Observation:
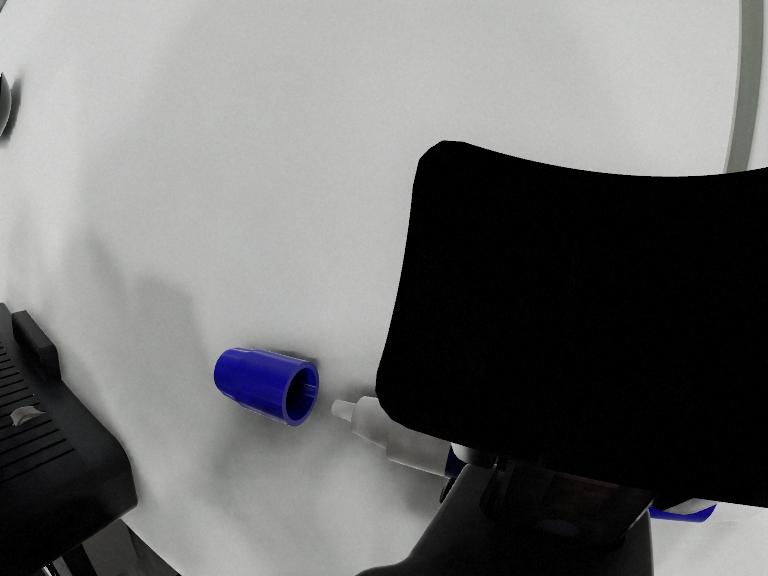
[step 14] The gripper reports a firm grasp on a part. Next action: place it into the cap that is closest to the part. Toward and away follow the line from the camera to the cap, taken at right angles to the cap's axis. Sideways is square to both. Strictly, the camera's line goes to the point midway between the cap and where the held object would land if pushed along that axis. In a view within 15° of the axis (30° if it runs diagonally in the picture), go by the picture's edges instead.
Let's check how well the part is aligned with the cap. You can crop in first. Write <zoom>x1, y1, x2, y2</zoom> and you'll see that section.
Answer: <zoom>230, 280, 430, 480</zoom>
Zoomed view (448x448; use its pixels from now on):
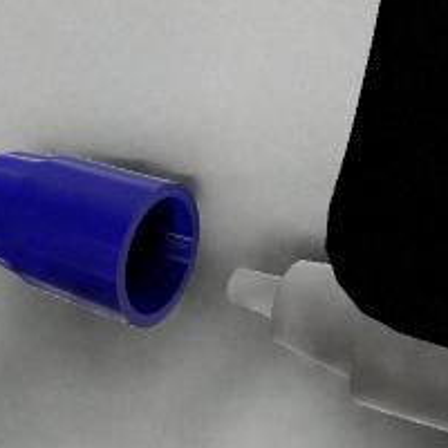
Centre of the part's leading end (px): (235, 283)
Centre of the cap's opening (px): (160, 256)
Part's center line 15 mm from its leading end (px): (353, 321)
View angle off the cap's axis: 60.8 degrees
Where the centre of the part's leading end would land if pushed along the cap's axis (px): (165, 262)
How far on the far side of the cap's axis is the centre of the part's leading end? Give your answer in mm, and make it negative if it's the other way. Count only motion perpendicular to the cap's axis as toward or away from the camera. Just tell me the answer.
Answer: 1.7
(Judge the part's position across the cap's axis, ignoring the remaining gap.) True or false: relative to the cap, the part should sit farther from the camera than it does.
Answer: False
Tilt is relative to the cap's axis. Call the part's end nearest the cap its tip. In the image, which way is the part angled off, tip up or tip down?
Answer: Tip up
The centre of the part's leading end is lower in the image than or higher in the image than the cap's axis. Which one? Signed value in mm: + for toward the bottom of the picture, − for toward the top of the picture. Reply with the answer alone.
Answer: 0.6
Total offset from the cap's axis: 1.8 mm
